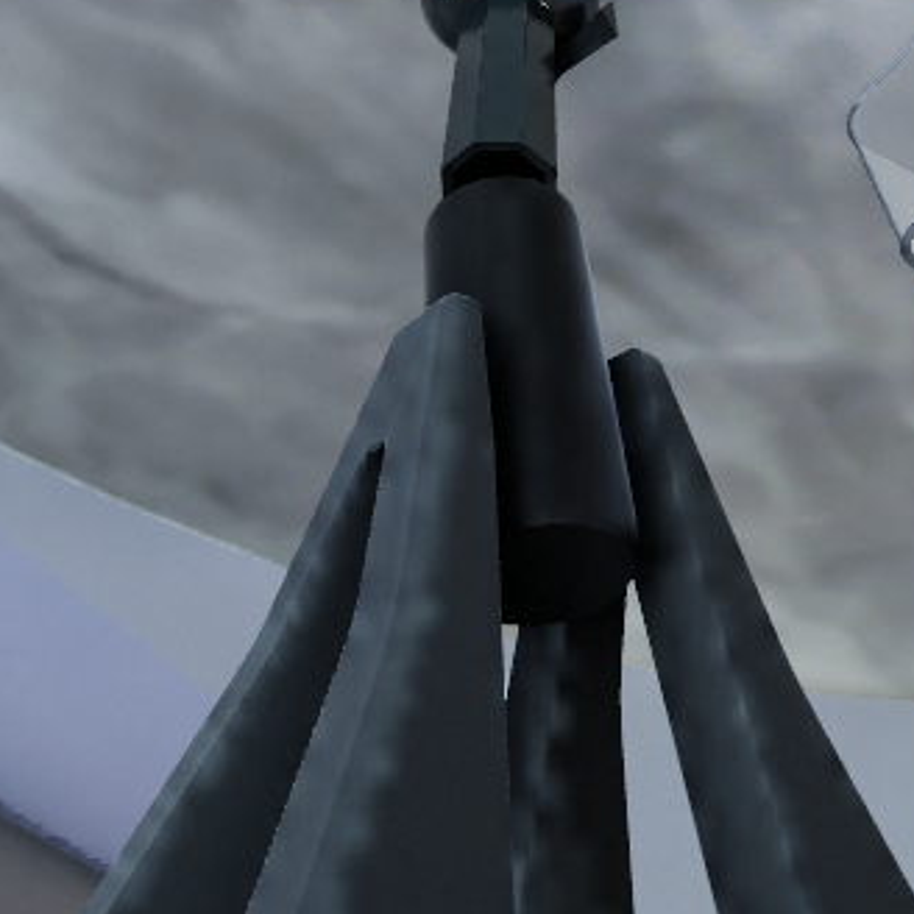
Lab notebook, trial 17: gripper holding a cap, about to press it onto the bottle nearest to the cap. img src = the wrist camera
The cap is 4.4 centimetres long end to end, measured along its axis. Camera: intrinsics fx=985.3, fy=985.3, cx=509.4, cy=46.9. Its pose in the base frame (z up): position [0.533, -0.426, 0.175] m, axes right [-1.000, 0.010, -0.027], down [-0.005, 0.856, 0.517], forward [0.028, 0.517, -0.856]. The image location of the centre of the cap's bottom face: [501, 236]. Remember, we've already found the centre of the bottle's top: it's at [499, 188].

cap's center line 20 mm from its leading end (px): [517, 363]
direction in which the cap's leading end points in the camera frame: [-0.10, -0.55, 0.83]
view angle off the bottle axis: 39 degrees
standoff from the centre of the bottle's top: 4 mm
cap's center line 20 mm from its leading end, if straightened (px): [495, 359]
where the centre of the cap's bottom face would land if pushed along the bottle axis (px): [502, 215]
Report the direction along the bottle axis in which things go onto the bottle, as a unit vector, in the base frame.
[0.00, 0.00, -1.00]
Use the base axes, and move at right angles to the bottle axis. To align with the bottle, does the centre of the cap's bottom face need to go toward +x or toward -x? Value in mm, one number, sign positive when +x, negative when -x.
0
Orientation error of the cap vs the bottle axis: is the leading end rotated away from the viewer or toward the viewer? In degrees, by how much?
2 degrees toward
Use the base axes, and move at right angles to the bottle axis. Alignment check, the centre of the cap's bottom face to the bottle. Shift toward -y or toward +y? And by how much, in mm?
5 mm -y
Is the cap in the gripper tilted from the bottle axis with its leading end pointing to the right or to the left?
left
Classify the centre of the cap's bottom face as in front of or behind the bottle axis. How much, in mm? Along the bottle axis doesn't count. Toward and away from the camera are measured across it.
5 mm behind
